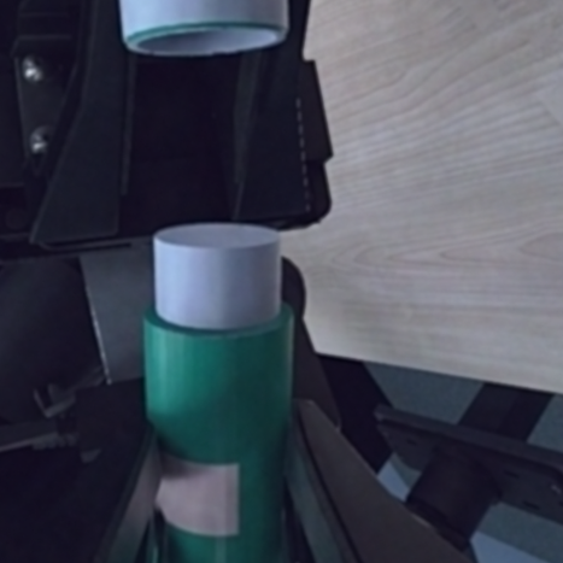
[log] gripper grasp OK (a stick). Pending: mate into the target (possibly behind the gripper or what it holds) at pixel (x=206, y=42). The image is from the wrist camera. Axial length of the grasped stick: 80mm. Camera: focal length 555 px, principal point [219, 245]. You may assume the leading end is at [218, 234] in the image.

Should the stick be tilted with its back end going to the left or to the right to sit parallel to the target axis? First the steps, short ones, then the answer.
Leading end at [218, 234]
50 mm back along its center line: [219, 513]
If it were straight, that would be at [234, 514]
The difference has a component of 15.4 px to the left
At about 5.68 px/mm, that's 15.4 / 5.68 = 2.7 mm
Its back end leans asin(2.7 / 50) = 3° that way, so its leading end points to the right
Answer: Right

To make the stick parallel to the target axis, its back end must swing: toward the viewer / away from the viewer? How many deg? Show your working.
Leading end at [218, 234]
50 mm back along its center line: [219, 513]
If it were straight, that would be at [234, 514]
The difference has a component of 2.1 px away from the viewer
At about 3.82 px/mm, that's 2.1 / 3.82 = 0.5 mm
Its back end leans asin(0.5 / 50) = 1° that way, so its leading end points toward the viewer
Answer: 1° toward

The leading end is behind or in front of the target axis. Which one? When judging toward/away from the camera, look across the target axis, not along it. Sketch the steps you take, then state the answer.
Leading end at [218, 234], target at [206, 42]
Gap along the axis ≈ 29.3 mm
Pushed straight in, it lands at [206, 39]
Its miss has a component of 3.7 px toward the viewer
Scale that way ≈ 1.09 px/mm
Offset = 3.7 / 1.09 = 3.4 mm
Answer: In front

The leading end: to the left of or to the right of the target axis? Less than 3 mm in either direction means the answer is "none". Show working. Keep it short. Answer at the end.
Leading end at [218, 234], target at [206, 42]
Gap along the axis ≈ 29.3 mm
Pushed straight in, it lands at [206, 39]
Its miss has a component of 0.6 px to the right
Scale that way ≈ 6.66 px/mm
Offset = 0.6 / 6.66 = 0.1 mm
Answer: none

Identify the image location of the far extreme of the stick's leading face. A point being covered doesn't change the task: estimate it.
[217, 224]

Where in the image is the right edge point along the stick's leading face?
[281, 234]

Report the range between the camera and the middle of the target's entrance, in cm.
9.1 cm

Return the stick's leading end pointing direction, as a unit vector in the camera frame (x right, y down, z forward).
[0.00, -0.98, -0.21]
